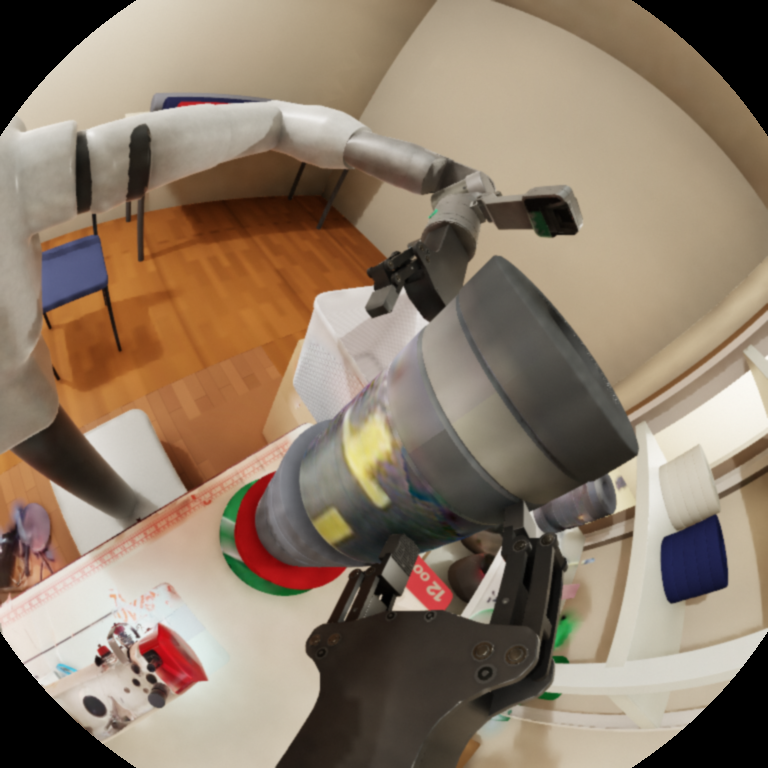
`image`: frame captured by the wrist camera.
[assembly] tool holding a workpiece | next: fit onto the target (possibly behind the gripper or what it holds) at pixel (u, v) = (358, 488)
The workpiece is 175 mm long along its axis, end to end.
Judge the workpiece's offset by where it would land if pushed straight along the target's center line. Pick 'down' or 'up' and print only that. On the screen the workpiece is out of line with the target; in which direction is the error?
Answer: down
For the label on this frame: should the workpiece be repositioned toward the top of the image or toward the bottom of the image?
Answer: Top
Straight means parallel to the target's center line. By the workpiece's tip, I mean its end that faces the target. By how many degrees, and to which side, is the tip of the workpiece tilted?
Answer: 8° to the left
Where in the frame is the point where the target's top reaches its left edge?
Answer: [280, 473]
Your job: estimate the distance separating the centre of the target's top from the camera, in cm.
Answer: 25.8 cm
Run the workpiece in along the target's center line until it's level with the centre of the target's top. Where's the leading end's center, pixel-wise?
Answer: [360, 495]
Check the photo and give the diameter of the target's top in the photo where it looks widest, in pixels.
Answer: 155 px
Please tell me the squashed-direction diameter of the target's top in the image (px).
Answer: 136 px
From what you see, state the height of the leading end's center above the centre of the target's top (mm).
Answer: 15 mm
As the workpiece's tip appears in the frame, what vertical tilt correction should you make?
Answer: Tip tilted up
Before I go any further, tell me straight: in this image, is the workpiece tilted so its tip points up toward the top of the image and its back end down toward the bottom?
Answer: No
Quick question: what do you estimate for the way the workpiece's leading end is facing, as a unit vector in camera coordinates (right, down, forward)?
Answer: [-0.58, 0.56, 0.59]
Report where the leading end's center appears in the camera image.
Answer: [368, 490]
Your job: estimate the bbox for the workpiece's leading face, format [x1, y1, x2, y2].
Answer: [298, 425, 424, 563]
